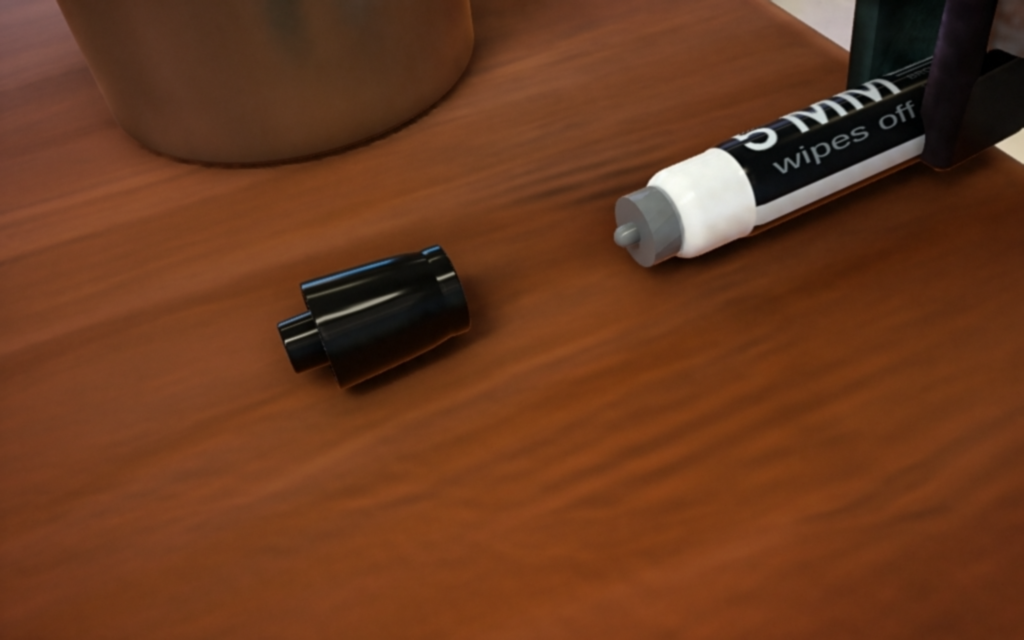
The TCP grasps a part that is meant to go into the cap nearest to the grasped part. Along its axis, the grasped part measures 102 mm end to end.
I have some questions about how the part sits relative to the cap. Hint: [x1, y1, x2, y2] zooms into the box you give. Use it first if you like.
[280, 20, 890, 630]
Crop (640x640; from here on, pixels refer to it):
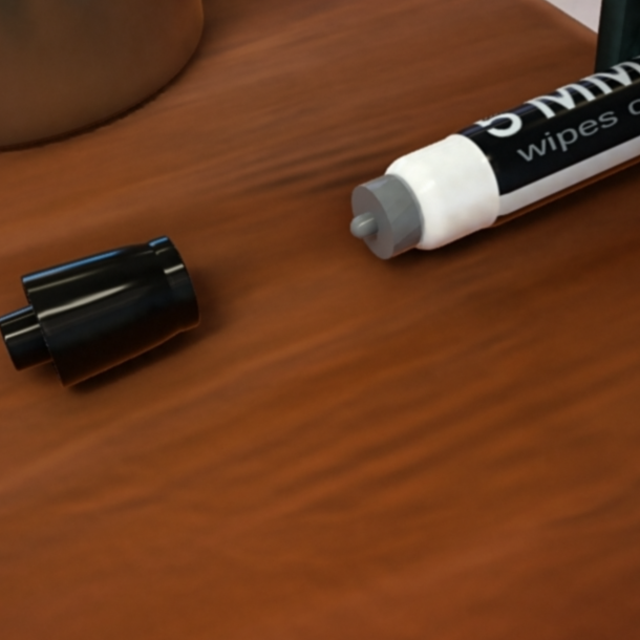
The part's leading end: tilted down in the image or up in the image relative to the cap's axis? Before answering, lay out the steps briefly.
Leading end at (351, 231)
50 mm back along its center line: (594, 127)
If it were straight, that would be at (596, 138)
The difference has a component of 11.2 px up in the image
At about 5.63 px/mm, that's 11.2 / 5.63 = 2.0 mm
Its tail end leans asin(2.0 / 50) = 2° that way, so its leading end points down in the image
Final answer: down
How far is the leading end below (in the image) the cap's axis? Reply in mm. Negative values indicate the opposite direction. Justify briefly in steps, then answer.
Leading end at (351, 231), cap at (181, 280)
Gap along the axis ≈ 29.1 mm
Pushed straight in, it lands at (188, 292)
Its miss has a component of 14.7 px down in the image
Scale that way ≈ 6.37 px/mm
Offset = 14.7 / 6.37 = 2.3 mm
Final answer: 2.3
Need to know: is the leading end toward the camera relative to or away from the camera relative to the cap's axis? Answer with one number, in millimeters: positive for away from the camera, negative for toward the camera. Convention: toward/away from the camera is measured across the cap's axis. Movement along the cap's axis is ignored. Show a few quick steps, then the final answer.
Leading end at (351, 231), cap at (181, 280)
Gap along the axis ≈ 29.1 mm
Pushed straight in, it lands at (188, 292)
Its miss has a component of 2.8 px toward the camera
Scale that way ≈ 1.23 px/mm
Offset = 2.8 / 1.23 = 2.3 mm
Final answer: -2.3
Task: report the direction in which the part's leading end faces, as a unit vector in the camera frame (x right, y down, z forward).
[-0.89, 0.39, -0.23]
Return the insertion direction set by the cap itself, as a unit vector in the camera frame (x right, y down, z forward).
[-0.90, 0.35, -0.24]
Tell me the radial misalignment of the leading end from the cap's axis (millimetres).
3.2
